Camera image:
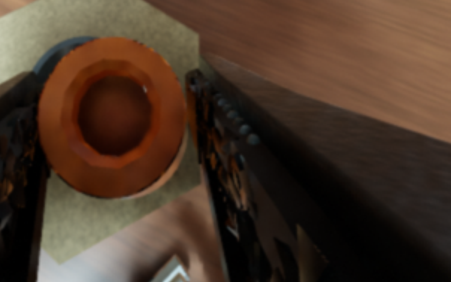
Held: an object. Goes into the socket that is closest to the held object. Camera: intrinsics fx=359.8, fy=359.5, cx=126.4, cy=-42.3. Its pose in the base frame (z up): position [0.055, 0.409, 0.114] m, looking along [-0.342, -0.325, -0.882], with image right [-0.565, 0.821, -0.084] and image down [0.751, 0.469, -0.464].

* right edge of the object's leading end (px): [188, 122]
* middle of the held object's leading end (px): [123, 122]

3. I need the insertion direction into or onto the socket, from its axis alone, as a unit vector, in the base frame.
[0.00, 0.00, -1.00]

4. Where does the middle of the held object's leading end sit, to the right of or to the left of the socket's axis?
right

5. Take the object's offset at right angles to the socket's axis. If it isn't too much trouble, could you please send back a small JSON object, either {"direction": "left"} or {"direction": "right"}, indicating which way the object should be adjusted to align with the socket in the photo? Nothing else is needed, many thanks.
{"direction": "left"}

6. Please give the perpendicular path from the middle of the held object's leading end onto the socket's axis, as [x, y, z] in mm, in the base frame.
[0.8, -17.7, 0.0]
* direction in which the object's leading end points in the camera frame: [0.07, 0.48, 0.88]
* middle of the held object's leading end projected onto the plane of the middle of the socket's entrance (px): [130, 127]
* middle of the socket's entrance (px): [81, 93]
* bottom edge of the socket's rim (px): [77, 151]
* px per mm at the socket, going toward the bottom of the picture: 3.5

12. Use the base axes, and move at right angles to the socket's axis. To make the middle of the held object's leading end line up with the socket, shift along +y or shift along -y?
-y

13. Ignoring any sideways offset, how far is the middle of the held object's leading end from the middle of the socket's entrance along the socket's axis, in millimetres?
Hard to tell when looking along the axis: about 14 to 27 mm. A look from the side would settle it.

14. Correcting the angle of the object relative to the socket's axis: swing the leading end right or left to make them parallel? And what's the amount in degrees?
right, 1°
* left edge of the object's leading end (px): [61, 123]

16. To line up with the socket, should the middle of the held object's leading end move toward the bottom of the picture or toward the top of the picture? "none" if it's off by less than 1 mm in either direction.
up

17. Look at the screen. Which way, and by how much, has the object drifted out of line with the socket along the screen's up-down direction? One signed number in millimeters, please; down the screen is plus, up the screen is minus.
+9.3 mm
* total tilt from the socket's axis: 1°
